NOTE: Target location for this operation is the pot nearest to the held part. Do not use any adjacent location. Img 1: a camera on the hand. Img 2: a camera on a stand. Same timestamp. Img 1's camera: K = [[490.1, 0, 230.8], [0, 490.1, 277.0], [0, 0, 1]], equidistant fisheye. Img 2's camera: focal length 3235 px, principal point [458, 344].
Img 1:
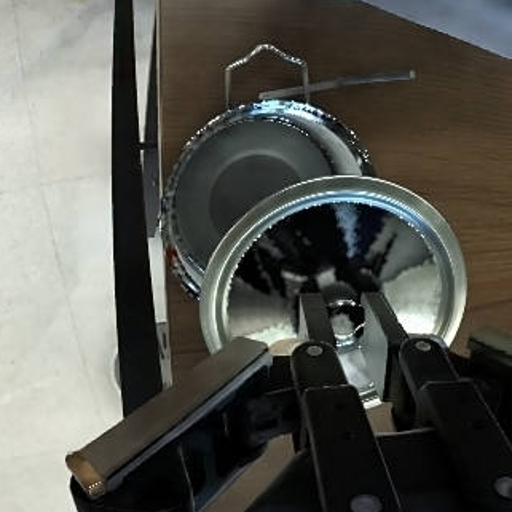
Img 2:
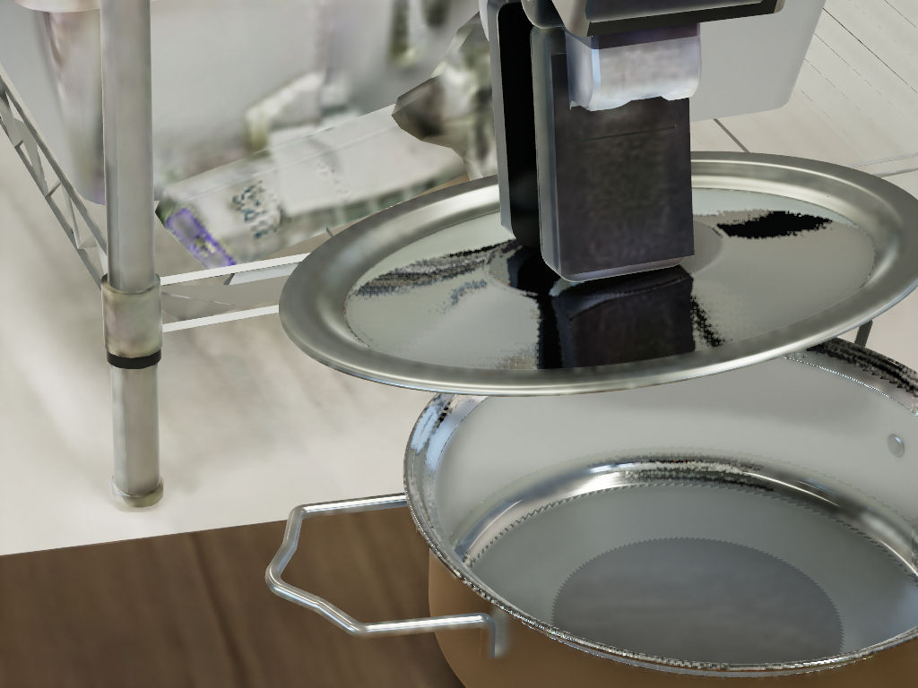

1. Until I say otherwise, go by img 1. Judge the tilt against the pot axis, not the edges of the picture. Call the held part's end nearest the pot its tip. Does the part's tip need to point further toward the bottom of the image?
Yes

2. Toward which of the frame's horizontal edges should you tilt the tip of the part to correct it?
Toward the bottom edge

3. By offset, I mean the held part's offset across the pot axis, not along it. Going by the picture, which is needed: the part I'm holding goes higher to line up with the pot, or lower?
higher

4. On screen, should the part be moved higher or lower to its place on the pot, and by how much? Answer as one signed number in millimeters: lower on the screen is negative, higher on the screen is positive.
+22.9 mm

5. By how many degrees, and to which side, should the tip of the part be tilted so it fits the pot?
13° to the left

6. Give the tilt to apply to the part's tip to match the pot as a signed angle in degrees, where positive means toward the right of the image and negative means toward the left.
-13°

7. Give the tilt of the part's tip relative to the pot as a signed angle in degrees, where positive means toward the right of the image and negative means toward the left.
+13°

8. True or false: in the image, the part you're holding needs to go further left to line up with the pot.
True

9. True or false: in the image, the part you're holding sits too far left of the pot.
False
